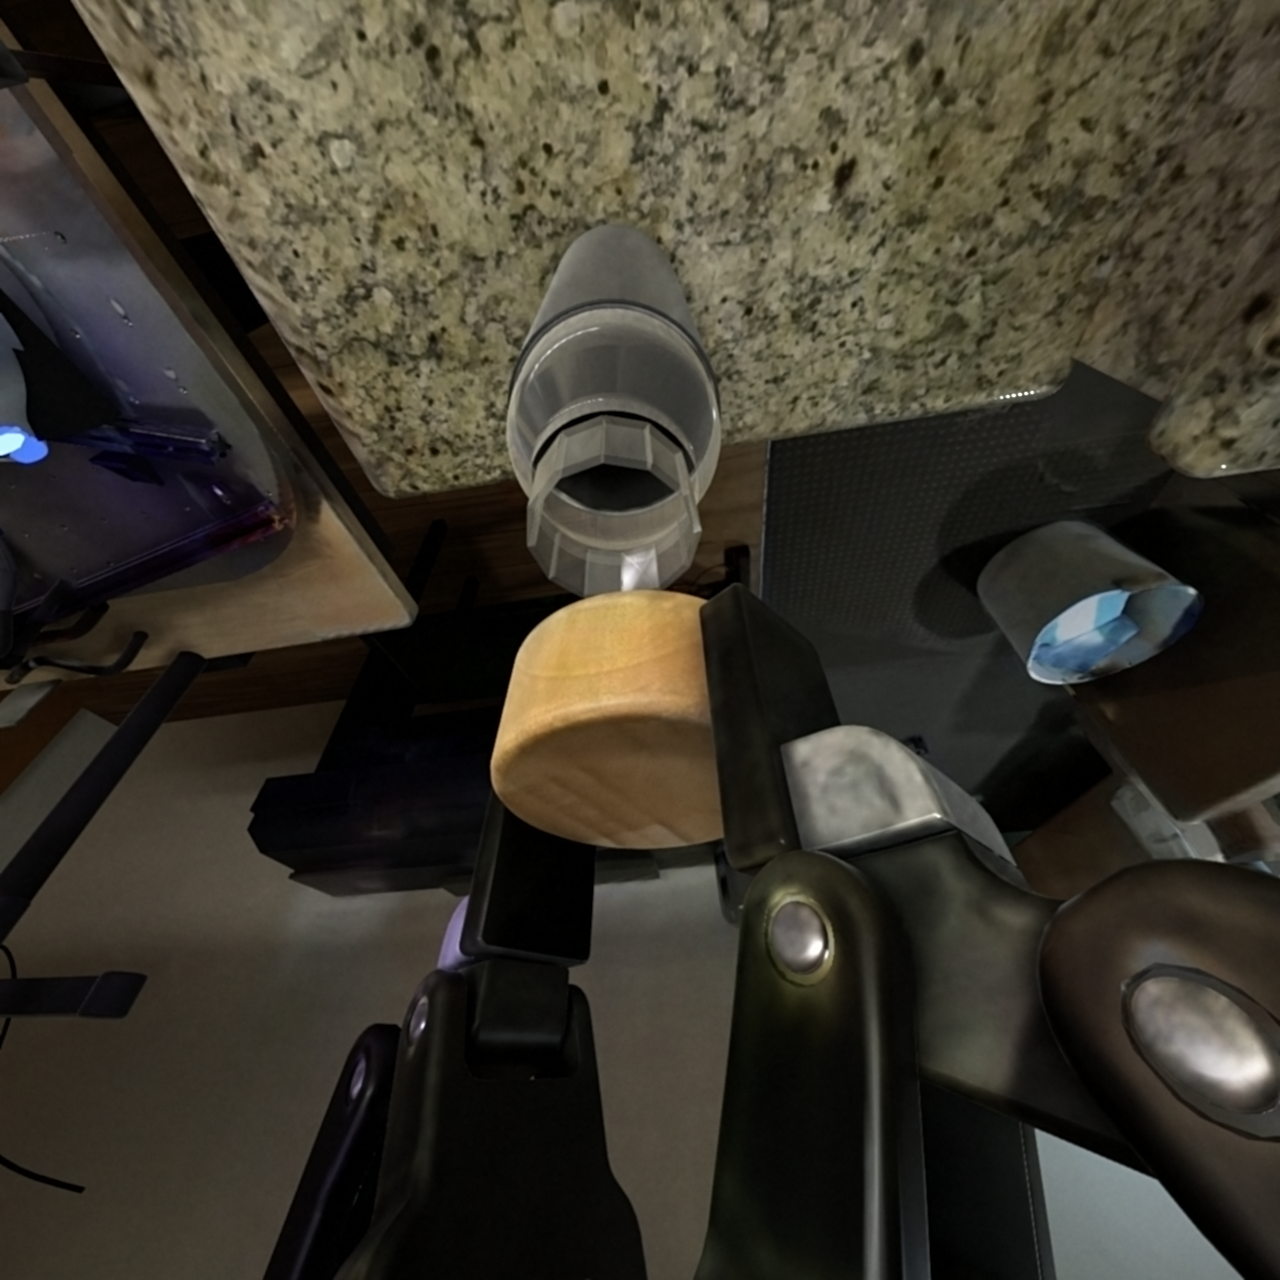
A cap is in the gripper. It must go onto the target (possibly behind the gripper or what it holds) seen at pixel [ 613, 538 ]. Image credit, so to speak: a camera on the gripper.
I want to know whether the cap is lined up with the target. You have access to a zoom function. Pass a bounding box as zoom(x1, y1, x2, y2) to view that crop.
zoom(430, 280, 1050, 900)
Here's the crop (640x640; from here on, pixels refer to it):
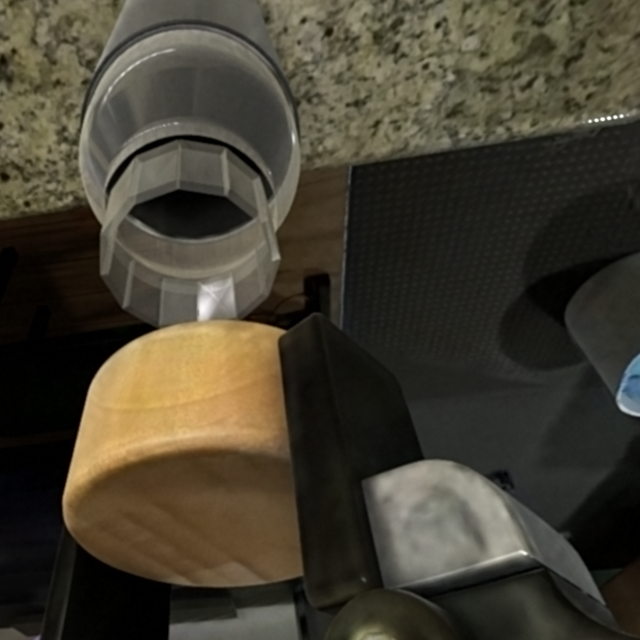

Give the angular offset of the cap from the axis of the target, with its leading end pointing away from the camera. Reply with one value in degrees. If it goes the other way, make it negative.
1

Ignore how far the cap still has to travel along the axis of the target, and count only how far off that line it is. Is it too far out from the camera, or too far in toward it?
Too far out from the camera, 5.3 mm.

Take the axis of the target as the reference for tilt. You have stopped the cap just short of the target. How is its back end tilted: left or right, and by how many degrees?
Left, 2°

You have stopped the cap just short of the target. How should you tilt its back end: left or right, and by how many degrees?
Right, 2°

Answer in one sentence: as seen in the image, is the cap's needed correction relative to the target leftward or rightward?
Its needed correction is leftward.

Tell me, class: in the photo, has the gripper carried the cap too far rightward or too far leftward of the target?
It has carried it too far rightward.

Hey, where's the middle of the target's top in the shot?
[189, 267]

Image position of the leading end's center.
[219, 417]

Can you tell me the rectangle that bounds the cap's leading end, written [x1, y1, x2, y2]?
[87, 317, 351, 485]

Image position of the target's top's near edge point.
[185, 179]

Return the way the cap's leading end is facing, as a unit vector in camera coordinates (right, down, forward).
[0.00, -0.72, 0.69]

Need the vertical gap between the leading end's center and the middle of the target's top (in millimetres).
41.1 mm

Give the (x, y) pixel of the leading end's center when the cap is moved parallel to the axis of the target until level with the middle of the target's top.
[213, 284]
